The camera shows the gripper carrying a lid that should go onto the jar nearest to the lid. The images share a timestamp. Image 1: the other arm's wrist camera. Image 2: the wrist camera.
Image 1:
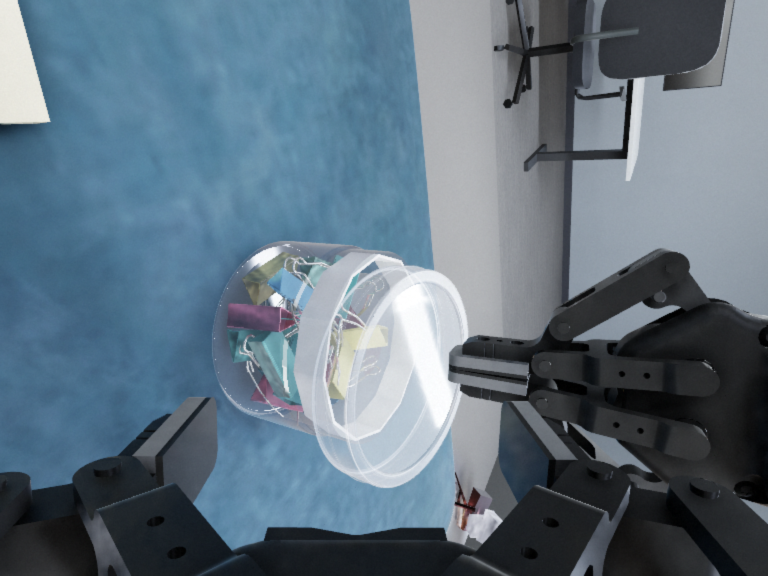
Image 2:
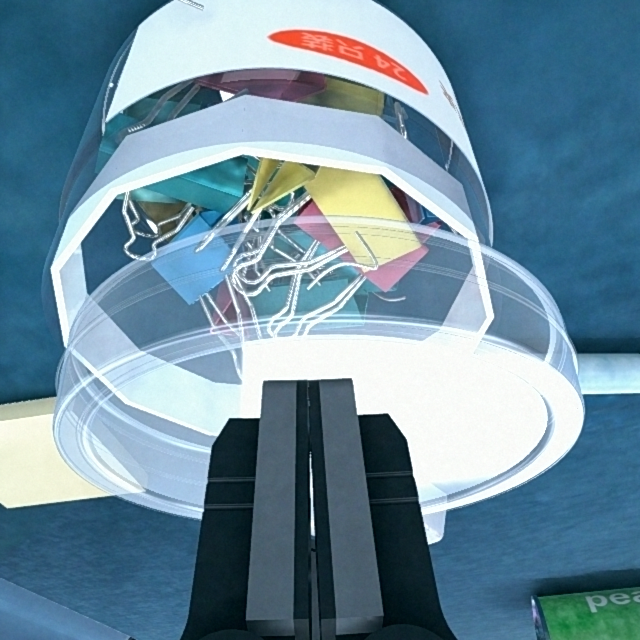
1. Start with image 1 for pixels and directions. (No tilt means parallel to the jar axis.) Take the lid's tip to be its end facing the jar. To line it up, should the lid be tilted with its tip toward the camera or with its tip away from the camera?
Tilt it 7° with its tip toward the camera.
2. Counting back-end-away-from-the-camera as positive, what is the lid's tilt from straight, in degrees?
-7 degrees
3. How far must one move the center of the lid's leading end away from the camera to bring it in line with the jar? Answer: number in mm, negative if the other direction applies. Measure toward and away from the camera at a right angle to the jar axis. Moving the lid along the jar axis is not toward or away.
2.7
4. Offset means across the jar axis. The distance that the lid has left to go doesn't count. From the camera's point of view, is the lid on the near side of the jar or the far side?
The near side.
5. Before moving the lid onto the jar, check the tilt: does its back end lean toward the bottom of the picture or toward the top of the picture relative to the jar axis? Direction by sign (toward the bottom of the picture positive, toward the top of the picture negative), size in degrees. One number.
3
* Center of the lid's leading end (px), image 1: [385, 368]
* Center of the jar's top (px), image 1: [379, 346]
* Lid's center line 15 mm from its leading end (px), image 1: [411, 376]
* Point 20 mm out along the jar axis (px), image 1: [415, 353]
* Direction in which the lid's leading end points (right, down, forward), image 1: [-0.80, -0.12, 0.59]
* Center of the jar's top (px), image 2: [276, 332]
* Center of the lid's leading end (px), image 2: [317, 375]
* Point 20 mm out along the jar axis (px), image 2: [275, 411]
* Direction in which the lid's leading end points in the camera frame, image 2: [-0.03, -0.83, 0.55]
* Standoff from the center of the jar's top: 7.4 mm
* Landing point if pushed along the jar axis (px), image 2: [316, 348]
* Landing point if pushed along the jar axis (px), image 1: [372, 366]
